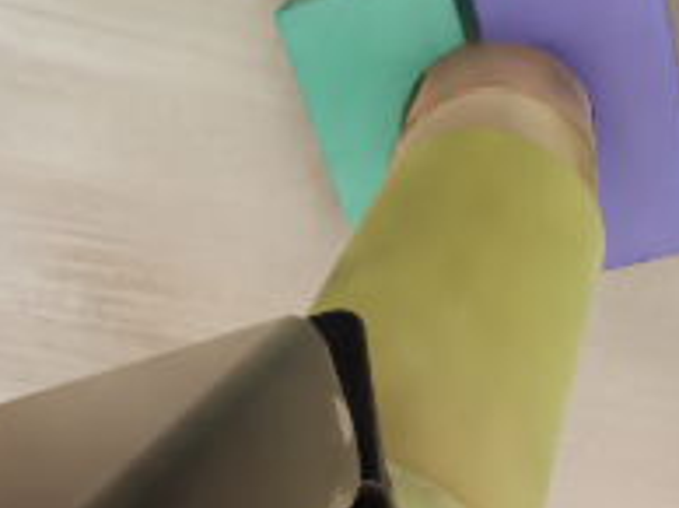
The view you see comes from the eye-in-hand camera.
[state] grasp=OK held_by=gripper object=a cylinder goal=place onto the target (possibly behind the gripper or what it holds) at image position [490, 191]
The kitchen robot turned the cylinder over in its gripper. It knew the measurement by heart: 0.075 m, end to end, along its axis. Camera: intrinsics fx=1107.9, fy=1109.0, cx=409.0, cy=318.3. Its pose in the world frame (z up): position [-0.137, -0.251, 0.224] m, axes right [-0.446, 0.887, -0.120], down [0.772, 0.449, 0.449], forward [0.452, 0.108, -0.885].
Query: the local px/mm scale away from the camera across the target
5.1

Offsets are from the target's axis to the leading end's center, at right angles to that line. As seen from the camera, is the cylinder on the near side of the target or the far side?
near

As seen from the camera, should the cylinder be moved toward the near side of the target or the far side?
far

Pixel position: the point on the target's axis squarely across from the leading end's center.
[482, 242]

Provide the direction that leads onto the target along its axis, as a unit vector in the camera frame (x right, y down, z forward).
[0.12, -0.45, 0.89]

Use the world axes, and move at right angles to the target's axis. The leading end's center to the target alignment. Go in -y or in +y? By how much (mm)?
0 mm

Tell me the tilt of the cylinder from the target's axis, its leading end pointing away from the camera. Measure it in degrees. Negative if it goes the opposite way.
-11

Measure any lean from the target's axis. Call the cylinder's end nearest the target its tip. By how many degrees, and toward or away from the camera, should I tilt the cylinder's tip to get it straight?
11 degrees, away from the camera.

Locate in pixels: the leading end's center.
[488, 232]

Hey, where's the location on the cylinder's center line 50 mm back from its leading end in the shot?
[407, 432]

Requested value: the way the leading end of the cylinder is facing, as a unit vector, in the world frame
[-0.22, 0.06, -0.97]

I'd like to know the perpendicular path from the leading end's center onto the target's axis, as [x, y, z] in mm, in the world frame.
[2.2, 0.0, 0.0]

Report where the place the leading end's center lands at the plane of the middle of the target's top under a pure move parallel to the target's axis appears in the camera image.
[496, 181]

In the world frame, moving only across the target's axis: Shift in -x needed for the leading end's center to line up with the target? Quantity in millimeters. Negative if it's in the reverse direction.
-2

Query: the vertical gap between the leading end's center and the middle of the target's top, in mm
25 mm
